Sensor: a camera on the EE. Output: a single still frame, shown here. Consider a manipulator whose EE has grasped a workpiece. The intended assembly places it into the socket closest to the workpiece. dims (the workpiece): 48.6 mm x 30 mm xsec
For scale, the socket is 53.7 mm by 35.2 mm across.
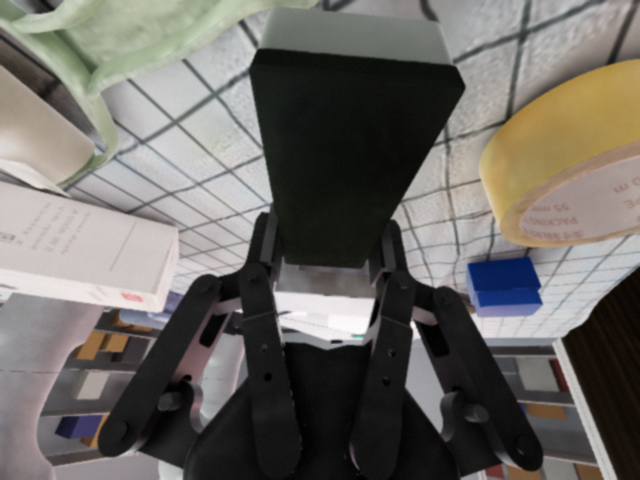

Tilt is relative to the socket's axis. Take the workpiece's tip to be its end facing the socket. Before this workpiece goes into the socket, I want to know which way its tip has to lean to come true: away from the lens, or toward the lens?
Toward the lens
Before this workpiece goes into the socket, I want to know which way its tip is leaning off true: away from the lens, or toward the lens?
Away from the lens
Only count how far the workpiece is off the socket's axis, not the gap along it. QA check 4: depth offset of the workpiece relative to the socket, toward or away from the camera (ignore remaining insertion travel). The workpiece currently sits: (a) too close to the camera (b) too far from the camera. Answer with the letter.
a
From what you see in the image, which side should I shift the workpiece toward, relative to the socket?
The right
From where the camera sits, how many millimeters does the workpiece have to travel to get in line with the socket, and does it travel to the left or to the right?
8.8 mm, to the right
